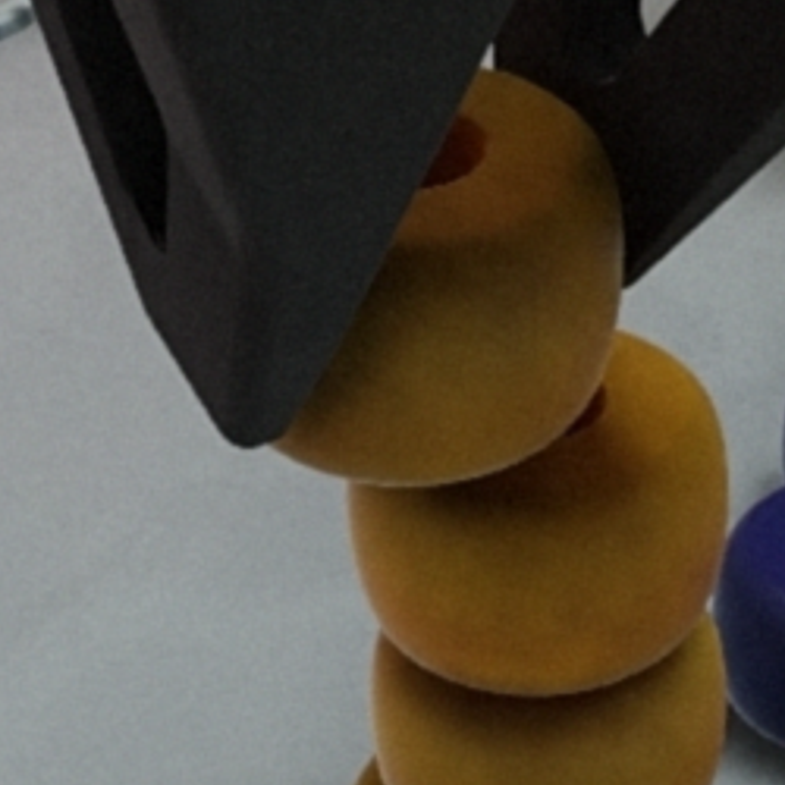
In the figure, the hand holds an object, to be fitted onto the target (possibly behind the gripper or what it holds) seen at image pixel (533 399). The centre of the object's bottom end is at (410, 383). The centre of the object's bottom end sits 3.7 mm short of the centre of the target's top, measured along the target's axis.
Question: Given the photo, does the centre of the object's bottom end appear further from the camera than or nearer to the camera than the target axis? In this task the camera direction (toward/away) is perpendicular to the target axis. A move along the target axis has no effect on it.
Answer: Nearer
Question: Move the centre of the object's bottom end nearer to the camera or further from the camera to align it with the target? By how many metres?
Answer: 0.003 m further
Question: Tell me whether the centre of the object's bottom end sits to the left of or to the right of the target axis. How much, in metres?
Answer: 0.009 m left
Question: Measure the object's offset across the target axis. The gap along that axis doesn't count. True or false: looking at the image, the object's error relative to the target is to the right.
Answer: False
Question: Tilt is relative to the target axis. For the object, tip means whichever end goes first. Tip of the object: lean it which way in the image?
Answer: Right
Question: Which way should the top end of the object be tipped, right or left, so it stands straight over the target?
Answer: It should be tipped left.
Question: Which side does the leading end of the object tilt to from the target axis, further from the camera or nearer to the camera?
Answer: Further
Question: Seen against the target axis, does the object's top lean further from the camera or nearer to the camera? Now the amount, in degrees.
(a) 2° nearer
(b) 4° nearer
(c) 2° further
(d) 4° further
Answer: b
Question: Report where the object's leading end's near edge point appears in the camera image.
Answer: (412, 500)
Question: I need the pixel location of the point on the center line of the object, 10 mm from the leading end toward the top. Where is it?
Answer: (406, 260)
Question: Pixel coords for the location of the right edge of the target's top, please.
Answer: (707, 388)
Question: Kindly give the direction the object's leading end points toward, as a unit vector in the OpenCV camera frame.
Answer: [0.03, 0.69, 0.72]
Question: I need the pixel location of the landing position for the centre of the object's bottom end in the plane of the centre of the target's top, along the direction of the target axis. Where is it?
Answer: (413, 428)
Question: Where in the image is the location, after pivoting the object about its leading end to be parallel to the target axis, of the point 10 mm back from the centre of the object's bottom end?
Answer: (400, 256)
